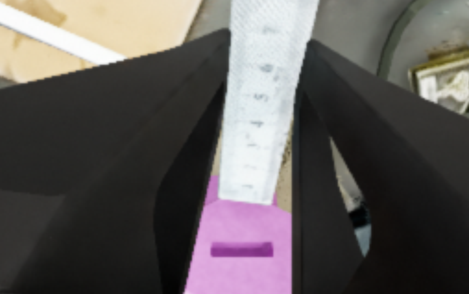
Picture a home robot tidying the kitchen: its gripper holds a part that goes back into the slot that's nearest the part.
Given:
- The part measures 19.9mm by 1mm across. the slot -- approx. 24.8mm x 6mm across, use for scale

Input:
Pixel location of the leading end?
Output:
(244, 202)
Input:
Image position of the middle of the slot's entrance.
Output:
(242, 249)
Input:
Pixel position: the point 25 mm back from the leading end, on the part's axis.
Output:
(251, 157)
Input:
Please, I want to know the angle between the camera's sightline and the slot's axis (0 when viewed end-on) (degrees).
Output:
18.3
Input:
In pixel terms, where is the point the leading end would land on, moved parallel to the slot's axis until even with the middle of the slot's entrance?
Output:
(239, 225)
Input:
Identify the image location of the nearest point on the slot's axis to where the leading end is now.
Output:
(247, 228)
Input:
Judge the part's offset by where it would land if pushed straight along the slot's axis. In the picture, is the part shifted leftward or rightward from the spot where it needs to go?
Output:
It's shifted leftward.
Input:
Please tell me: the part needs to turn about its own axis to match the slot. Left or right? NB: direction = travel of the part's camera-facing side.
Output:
Right
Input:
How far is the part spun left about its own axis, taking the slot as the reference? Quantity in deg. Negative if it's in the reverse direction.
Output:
+6.6
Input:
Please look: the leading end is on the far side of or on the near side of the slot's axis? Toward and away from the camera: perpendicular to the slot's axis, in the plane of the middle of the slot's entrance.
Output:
Far side
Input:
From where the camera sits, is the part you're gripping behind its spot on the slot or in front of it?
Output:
Behind
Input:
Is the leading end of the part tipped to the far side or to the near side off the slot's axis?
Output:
Near side
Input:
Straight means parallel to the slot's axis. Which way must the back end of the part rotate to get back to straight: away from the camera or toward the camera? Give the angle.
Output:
Toward the camera, 8.8°
